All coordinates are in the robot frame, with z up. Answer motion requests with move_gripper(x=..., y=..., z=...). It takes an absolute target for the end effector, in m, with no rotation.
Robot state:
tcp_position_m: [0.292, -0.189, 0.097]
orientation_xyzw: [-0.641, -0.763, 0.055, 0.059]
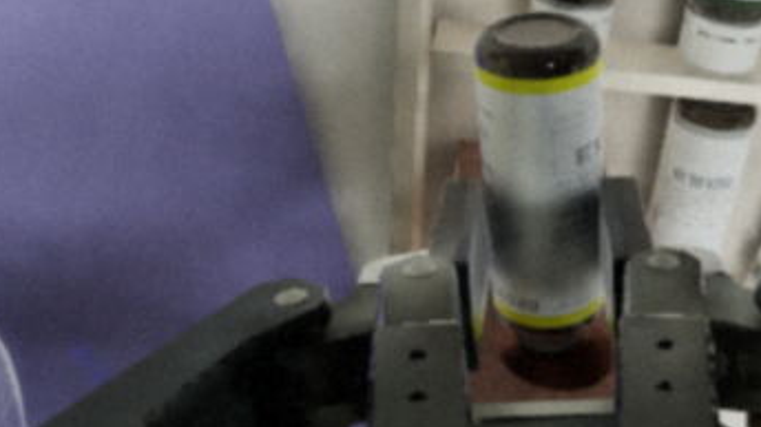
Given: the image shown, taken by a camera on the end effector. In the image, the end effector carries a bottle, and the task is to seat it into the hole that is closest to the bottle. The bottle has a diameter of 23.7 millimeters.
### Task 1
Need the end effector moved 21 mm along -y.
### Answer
move_gripper(x=0.292, y=-0.210, z=0.097)
